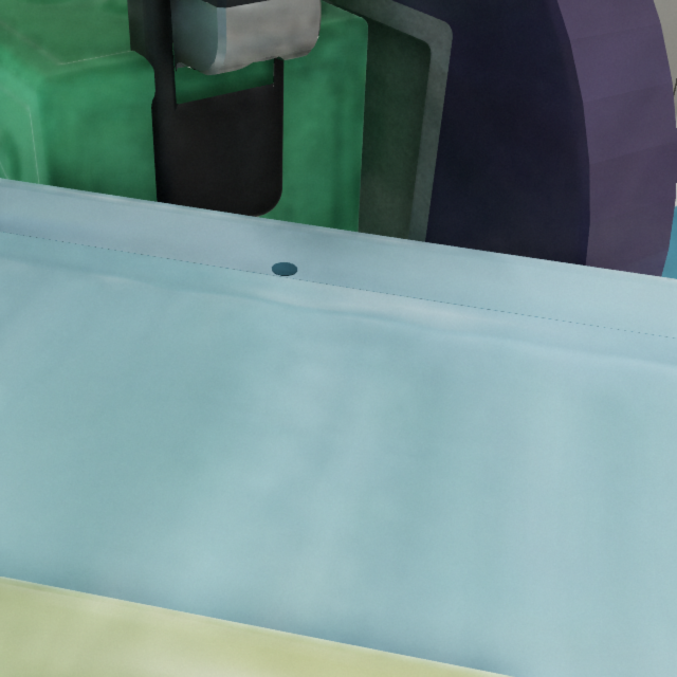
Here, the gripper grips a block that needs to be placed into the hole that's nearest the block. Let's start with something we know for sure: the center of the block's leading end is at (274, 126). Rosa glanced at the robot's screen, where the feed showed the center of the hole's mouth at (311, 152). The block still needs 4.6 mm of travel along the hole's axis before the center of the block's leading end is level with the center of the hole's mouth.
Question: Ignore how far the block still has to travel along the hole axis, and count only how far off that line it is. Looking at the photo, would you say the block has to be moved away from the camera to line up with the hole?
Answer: No
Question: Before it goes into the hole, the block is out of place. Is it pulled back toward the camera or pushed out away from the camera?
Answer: Pushed out
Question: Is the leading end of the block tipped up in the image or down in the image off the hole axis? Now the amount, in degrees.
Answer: 2° up
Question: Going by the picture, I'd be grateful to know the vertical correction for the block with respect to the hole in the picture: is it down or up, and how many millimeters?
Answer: Down, 6.0 mm
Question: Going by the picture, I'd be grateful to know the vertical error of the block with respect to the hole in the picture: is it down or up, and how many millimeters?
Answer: Up, 6.0 mm
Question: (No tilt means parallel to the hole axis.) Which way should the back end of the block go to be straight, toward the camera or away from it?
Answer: Toward the camera, by 2°.
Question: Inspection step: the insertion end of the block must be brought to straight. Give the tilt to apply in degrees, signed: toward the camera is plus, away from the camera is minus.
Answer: -2°
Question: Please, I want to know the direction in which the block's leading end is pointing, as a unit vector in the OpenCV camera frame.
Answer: [0.80, -0.31, 0.51]
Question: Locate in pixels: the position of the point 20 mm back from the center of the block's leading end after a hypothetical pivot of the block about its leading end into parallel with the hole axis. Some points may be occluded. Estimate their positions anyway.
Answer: (179, 145)
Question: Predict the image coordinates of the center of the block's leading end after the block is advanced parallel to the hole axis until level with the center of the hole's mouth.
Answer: (294, 121)
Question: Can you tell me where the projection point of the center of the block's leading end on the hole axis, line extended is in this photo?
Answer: (290, 156)
